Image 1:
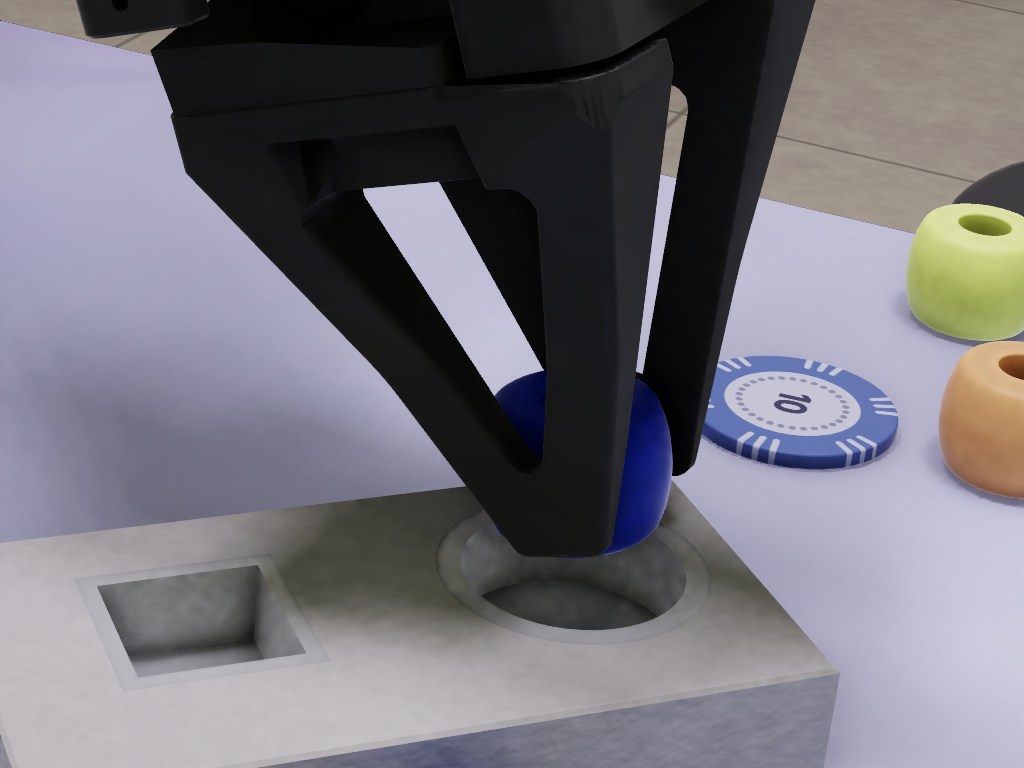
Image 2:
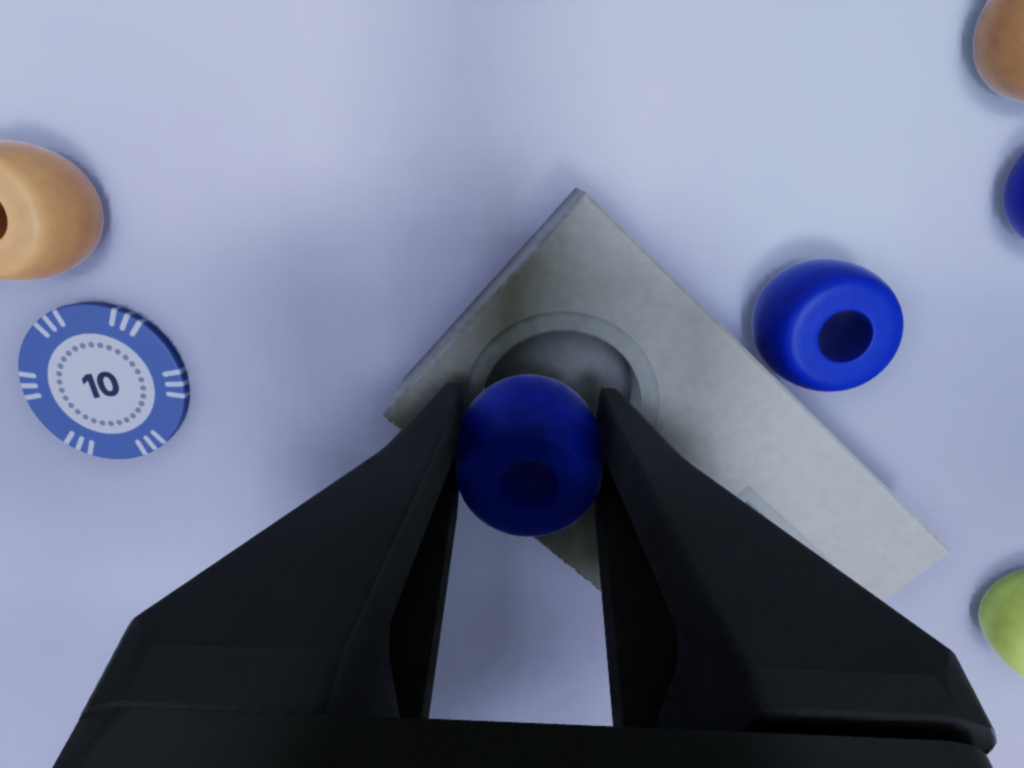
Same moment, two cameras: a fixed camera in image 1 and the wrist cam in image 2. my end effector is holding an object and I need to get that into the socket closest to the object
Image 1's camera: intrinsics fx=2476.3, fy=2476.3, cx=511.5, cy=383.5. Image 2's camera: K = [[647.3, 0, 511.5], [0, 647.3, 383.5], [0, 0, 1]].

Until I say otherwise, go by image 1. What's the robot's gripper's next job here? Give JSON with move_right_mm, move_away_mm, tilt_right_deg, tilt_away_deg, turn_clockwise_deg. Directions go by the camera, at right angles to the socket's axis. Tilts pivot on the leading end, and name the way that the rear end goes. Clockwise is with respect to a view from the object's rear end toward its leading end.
{"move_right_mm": 0.1, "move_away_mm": -7.3, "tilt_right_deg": 7, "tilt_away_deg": -3, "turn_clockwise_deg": 0}
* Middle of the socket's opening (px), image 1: [573, 567]
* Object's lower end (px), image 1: [577, 525]
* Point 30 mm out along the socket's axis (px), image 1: [594, 387]
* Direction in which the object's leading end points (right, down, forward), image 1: [0.04, 0.92, 0.39]
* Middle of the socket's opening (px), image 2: [561, 407]
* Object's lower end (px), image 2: [528, 425]
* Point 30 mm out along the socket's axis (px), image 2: [572, 473]
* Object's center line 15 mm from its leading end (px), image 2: [528, 466]
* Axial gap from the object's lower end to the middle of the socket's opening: 3.0 mm
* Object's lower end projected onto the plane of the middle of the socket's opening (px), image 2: [528, 419]
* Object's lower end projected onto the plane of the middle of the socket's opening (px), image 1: [575, 542]

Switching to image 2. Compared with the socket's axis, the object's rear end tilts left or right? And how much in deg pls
1° left

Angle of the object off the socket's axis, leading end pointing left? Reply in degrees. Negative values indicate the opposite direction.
-1
